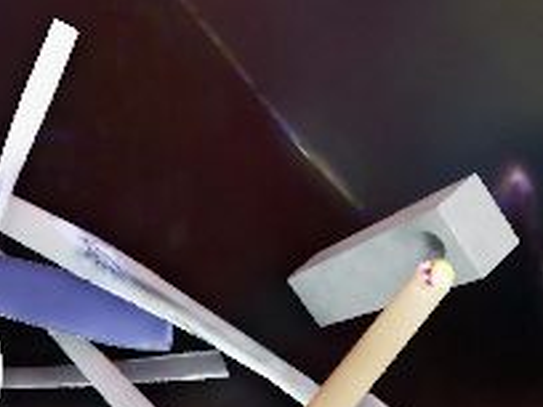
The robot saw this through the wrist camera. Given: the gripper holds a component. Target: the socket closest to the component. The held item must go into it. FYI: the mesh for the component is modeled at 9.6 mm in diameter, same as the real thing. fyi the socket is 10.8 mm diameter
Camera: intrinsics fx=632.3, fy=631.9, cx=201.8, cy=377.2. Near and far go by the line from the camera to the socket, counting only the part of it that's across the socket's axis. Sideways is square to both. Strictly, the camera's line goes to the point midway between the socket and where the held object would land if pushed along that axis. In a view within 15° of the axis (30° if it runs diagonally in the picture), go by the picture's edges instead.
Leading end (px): (442, 267)
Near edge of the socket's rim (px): (438, 237)
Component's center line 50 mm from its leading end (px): (348, 384)
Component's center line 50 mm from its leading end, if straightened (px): (318, 386)
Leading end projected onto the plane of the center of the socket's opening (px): (450, 260)
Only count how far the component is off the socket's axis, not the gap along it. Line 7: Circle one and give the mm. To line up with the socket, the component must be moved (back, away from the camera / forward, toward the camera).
Back, away from the camera, 2 mm
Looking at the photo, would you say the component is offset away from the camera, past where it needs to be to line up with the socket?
No
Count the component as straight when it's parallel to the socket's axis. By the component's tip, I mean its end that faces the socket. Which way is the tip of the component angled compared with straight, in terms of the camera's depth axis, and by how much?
Away from the camera, 11°
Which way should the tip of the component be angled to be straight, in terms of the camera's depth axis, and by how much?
Toward the camera, 11°
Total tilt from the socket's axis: 12 degrees
